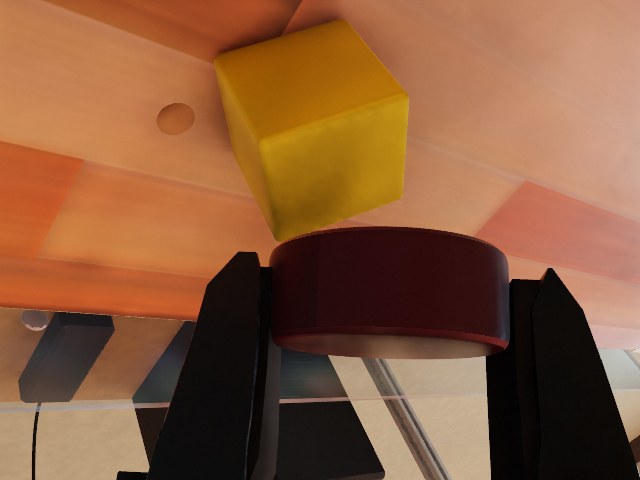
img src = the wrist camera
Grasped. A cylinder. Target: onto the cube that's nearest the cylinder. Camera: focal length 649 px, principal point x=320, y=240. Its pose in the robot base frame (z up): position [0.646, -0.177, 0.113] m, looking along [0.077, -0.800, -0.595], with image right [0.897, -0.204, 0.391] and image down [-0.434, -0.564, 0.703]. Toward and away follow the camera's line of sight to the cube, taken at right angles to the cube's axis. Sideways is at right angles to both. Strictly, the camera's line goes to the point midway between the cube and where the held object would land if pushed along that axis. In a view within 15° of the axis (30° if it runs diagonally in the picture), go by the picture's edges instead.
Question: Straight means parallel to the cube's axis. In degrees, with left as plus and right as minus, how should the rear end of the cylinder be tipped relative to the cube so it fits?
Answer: -32°
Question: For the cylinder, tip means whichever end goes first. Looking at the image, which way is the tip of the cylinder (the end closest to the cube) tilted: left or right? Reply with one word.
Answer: right
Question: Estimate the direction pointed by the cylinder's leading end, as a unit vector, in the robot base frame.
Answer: [0.48, 0.33, -0.82]
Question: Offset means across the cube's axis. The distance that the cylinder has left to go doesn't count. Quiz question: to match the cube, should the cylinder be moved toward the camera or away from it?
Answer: Toward it
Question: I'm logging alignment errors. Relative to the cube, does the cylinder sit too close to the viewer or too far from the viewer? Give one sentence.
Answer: It sits too far from the viewer.
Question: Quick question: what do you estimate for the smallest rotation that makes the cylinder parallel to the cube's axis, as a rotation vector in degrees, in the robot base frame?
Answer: [-20, 29, 0]
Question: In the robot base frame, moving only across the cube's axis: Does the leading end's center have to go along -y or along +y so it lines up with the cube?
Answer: +y
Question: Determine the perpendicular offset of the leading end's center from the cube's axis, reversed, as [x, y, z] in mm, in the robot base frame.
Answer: [0.3, 2.6, 0.0]
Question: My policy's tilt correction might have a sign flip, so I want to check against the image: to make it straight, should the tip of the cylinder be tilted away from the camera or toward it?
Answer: The tip should be tilted away from the camera.
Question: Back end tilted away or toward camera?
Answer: away
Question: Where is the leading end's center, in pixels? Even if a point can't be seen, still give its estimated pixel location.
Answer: x=386, y=256
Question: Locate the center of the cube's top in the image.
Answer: x=340, y=175
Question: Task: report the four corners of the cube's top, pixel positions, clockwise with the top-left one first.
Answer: x=260, y=142, x=411, y=94, x=403, y=200, x=277, y=246
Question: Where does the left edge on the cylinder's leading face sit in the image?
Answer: x=276, y=258
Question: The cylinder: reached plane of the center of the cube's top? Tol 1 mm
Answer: no
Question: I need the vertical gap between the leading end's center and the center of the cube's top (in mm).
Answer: 20.0
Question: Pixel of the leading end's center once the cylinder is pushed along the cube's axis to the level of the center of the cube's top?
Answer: x=341, y=184
